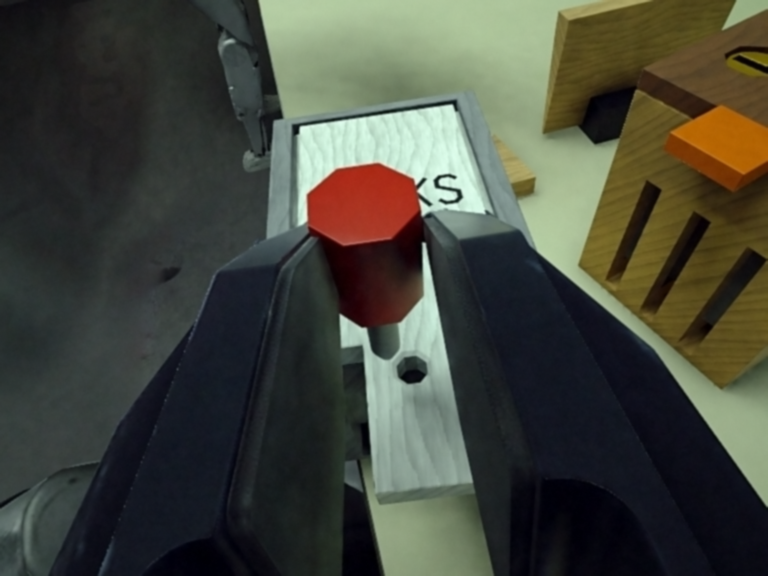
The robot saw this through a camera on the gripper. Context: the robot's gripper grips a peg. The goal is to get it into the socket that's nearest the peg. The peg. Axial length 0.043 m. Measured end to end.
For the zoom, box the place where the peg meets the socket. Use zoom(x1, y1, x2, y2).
zoom(310, 230, 540, 460)
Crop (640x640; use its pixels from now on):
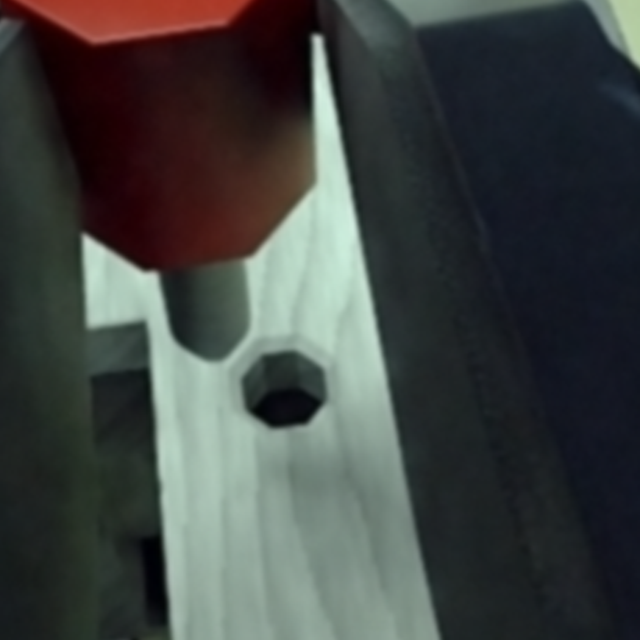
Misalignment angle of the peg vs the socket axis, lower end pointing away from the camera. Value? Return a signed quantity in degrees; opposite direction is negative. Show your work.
Lower end at (214, 345)
30 mm back along its center line: (172, 88)
If it were straight, that would be at (161, 80)
The difference has a component of 9.8 px towards the camera
At about 13.54 px/mm, that's 9.8 / 13.54 = 0.7 mm
Its back end leans asin(0.7 / 30) = 1° that way, so its lower end points away from the camera
Answer: 1
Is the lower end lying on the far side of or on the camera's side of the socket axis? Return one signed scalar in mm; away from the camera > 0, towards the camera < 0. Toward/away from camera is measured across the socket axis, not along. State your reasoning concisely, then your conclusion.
Lower end at (214, 345), socket at (283, 383)
Gap along the axis ≈ 14.9 mm
Pushed straight in, it lands at (231, 434)
Its miss has a component of 43.1 px towards the camera
Scale that way ≈ 10.91 px/mm
Offset = 43.1 / 10.91 = 4.0 mm
Answer: -4.0
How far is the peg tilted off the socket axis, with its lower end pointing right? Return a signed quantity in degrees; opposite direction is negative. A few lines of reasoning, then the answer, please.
Lower end at (214, 345)
30 mm back along its center line: (172, 88)
If it were straight, that would be at (161, 80)
The difference has a component of 10.0 px right
At about 17.92 px/mm, that's 10.0 / 17.92 = 0.6 mm
Its back end leans asin(0.6 / 30) = 1° that way, so its lower end points left
Answer: -1
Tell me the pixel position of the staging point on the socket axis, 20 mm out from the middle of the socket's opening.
(267, 252)
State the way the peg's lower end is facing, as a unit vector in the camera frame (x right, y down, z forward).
[0.08, 0.59, 0.81]
